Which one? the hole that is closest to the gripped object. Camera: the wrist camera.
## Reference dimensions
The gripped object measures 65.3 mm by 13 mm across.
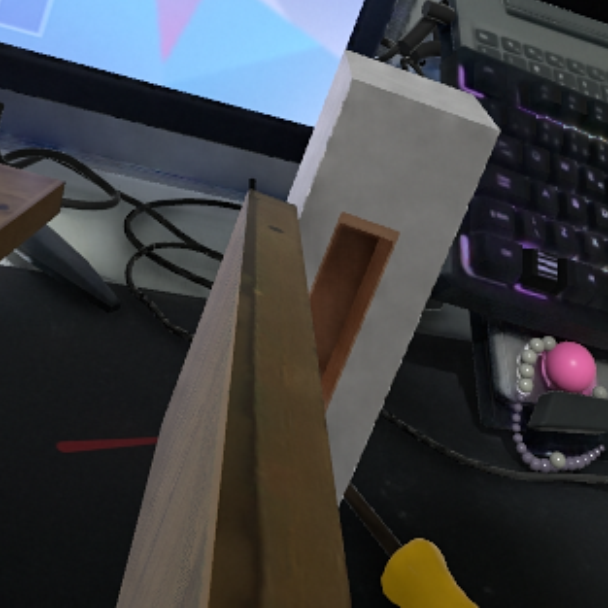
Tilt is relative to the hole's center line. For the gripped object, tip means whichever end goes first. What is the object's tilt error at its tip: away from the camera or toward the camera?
The tip is off by 8.3° away from the camera.
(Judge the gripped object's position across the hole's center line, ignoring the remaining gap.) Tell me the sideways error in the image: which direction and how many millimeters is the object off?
Left, 24.8 mm
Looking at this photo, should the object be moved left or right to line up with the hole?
It should be moved right.
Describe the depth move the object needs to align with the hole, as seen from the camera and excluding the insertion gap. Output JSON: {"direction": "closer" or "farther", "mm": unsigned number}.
{"direction": "farther", "mm": 13.0}
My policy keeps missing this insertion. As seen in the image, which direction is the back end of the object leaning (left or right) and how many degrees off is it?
Right, 1.5 degrees
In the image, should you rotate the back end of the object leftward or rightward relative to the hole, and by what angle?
Leftward, 1.5°
